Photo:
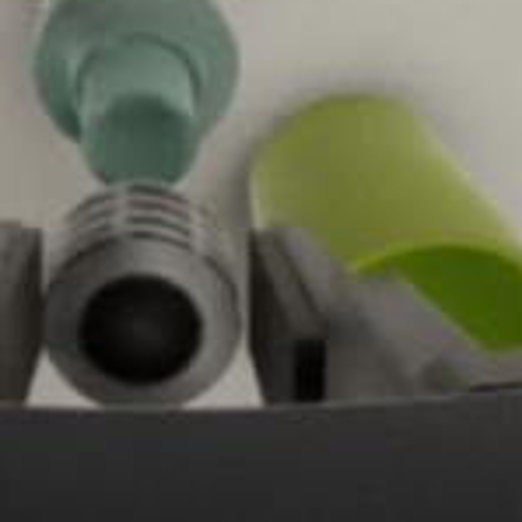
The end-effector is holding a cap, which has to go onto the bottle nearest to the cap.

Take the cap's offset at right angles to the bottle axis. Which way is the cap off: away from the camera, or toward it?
away
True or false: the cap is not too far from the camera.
False
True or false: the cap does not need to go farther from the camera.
True
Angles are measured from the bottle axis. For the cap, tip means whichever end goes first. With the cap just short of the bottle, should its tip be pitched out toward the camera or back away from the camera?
Out toward the camera
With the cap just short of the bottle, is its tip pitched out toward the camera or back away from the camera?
Back away from the camera
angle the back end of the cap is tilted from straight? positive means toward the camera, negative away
+15°
